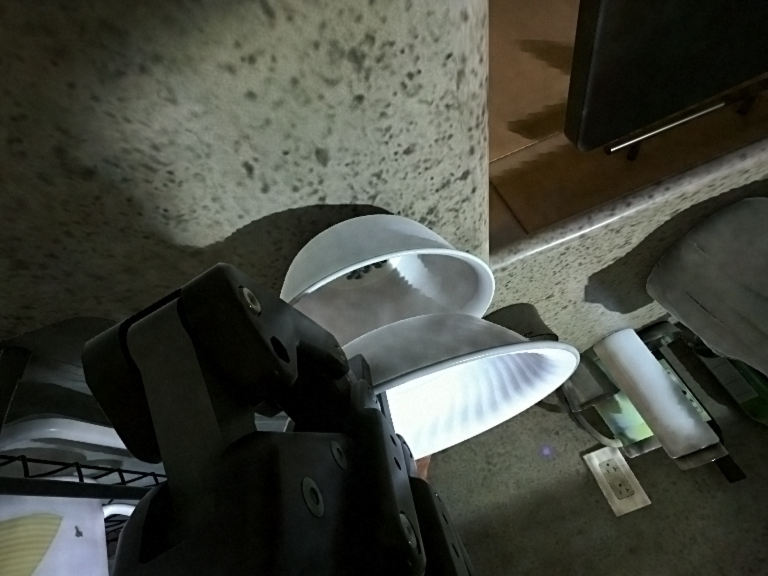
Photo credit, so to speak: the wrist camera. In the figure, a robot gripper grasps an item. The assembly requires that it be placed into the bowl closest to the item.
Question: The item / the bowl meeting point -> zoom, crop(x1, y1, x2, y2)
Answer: crop(190, 140, 580, 530)
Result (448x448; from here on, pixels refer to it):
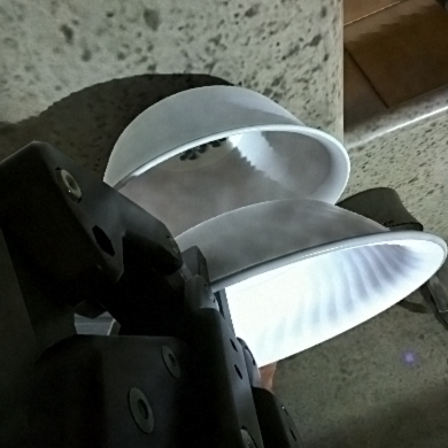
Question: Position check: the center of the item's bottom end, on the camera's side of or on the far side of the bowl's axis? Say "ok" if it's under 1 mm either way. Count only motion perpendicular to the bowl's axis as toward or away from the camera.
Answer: far side
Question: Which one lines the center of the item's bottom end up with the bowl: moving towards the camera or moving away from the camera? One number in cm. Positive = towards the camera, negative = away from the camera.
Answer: 0.86
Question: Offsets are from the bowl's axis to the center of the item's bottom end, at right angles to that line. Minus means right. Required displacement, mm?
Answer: 1.1 mm
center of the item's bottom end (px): [238, 253]
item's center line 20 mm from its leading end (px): [251, 287]
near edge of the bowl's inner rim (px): [197, 146]
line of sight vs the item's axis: 69°
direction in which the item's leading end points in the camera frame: [-0.31, -0.79, 0.53]
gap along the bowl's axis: 1.74 cm
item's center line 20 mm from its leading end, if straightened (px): [251, 287]
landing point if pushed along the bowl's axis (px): [228, 226]
